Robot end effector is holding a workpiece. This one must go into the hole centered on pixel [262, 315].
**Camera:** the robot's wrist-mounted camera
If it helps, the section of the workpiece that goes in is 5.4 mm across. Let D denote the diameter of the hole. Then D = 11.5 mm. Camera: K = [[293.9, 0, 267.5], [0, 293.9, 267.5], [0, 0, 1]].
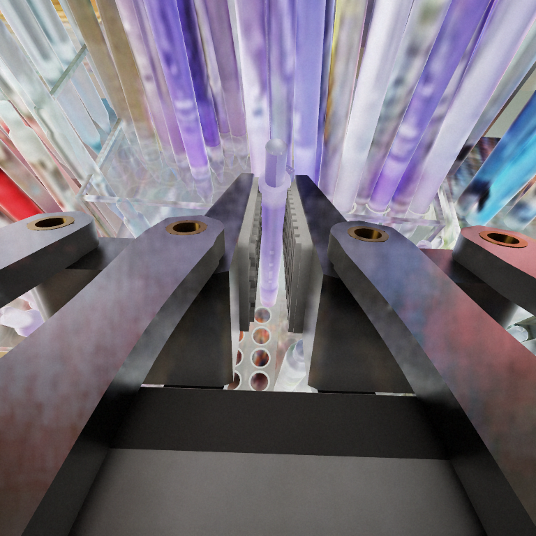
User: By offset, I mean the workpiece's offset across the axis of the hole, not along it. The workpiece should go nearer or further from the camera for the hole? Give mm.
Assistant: Nearer, 4.5 mm.

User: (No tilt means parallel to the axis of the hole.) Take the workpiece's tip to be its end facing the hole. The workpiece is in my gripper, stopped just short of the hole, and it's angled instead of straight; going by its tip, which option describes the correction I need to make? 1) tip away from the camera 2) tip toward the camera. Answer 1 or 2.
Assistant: 2

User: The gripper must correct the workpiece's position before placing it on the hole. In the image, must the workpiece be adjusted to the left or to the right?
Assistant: To the left

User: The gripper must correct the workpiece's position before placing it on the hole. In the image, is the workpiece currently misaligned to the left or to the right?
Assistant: To the right

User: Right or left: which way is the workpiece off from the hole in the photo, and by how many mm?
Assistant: Right, 3.9 mm
